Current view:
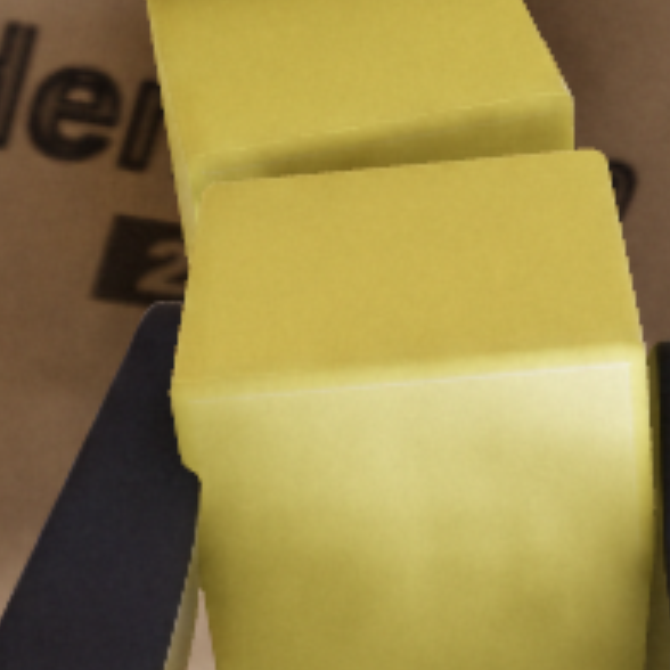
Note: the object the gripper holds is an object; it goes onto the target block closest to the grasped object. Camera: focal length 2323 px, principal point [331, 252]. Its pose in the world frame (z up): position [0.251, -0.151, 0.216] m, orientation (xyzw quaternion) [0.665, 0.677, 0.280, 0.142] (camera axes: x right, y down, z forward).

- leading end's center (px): [419, 337]
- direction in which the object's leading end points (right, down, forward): [0.02, -0.46, 0.89]
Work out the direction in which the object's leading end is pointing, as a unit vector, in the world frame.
[0.12, 0.21, -0.97]
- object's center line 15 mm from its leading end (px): [423, 463]
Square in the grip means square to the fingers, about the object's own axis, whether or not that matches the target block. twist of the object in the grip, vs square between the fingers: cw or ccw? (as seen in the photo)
ccw
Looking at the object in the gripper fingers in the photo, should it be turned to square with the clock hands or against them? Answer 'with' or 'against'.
with
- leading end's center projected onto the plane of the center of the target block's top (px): [400, 281]
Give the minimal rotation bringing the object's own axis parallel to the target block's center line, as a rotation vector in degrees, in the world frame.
[-12, 7, 0]
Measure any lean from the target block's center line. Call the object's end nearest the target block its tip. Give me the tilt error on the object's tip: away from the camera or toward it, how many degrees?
Away from the camera, 11°
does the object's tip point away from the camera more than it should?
yes
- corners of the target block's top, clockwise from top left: [185, 162], [578, 93], [588, 399], [232, 466]
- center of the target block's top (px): [398, 287]
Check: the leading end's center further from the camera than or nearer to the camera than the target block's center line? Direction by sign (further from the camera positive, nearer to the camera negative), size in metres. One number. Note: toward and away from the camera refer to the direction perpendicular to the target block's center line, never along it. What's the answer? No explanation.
-0.0004
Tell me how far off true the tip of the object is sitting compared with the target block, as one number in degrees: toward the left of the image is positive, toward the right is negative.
-9°
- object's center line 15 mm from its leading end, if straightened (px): [472, 487]
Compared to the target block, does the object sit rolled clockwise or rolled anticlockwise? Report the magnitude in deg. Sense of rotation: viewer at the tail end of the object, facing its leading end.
0 degrees
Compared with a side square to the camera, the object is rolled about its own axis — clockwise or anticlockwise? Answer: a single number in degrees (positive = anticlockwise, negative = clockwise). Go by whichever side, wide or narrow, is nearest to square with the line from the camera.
4
